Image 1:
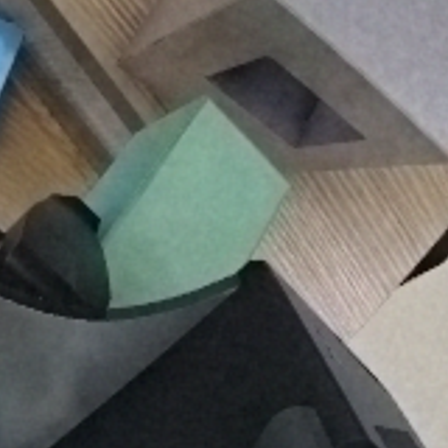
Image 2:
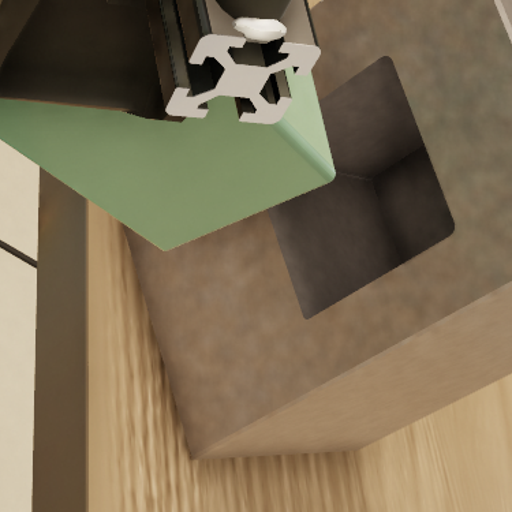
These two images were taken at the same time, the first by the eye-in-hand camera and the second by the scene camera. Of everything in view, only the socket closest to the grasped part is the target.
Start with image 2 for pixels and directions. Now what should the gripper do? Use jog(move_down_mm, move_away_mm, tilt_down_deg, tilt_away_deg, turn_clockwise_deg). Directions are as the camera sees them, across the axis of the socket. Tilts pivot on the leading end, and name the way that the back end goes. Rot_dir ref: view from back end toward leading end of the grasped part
jog(4.3, -7.8, 18, 8, -2)
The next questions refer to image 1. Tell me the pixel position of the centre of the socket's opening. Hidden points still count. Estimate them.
[282, 106]
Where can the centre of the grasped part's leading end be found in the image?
[212, 156]
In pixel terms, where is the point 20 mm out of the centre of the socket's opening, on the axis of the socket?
[245, 173]
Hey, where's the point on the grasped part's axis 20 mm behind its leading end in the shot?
[173, 216]
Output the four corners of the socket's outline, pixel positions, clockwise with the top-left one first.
[203, 77], [268, 54], [368, 139], [294, 148]
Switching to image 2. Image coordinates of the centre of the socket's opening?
[346, 188]
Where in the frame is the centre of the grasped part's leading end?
[234, 135]
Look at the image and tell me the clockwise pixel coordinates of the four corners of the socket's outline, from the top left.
[247, 151], [389, 51], [457, 231], [304, 321]
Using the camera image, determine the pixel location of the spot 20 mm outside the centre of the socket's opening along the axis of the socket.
[266, 172]
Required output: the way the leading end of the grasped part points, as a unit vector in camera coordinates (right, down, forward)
[0.40, 0.31, 0.86]
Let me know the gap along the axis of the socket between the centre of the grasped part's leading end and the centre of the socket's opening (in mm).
20
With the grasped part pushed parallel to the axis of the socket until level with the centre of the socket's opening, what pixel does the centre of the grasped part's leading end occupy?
[315, 155]
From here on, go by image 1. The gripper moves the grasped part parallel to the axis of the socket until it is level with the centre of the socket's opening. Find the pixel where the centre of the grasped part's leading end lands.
[251, 88]
